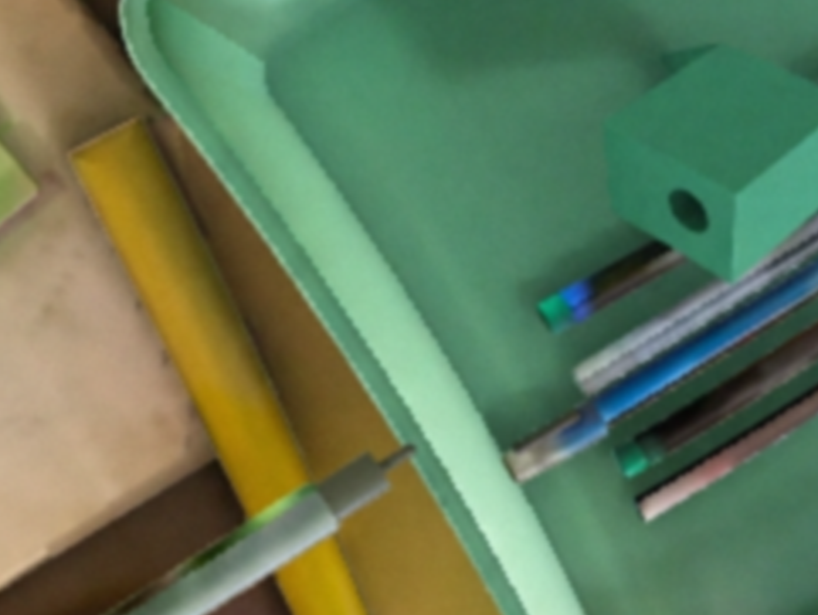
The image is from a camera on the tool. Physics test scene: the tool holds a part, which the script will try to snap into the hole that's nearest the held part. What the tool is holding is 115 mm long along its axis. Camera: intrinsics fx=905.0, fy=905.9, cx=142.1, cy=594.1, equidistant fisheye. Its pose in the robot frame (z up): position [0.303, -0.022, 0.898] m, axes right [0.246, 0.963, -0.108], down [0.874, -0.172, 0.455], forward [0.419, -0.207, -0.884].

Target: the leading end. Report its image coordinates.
(416, 445)

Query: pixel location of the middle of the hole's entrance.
(688, 211)

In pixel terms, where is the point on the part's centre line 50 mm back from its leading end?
(173, 602)

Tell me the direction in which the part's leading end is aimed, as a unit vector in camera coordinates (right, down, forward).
[0.82, -0.53, -0.23]

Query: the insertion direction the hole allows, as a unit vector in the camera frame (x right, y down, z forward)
[0.79, -0.60, -0.07]

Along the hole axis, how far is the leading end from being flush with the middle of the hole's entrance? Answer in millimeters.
79.3 mm

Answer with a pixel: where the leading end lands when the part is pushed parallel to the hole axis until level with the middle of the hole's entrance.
(705, 217)

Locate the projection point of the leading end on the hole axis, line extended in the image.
(400, 434)

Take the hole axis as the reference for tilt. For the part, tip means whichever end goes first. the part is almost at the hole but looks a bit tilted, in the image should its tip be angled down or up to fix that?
its tip should be angled up.

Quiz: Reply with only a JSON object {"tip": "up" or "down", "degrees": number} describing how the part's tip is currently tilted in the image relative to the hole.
{"tip": "down", "degrees": 4}

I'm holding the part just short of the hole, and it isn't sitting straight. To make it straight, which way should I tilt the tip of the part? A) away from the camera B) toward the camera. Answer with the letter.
A

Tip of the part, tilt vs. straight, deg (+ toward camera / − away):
9°

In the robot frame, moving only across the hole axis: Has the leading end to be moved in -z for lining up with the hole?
Yes

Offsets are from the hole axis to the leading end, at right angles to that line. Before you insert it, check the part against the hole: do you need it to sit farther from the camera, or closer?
Farther

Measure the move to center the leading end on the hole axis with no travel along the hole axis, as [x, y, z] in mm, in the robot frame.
[-1.1, -1.9, -4.1]

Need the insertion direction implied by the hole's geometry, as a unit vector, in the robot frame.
[-0.36, 0.88, -0.30]
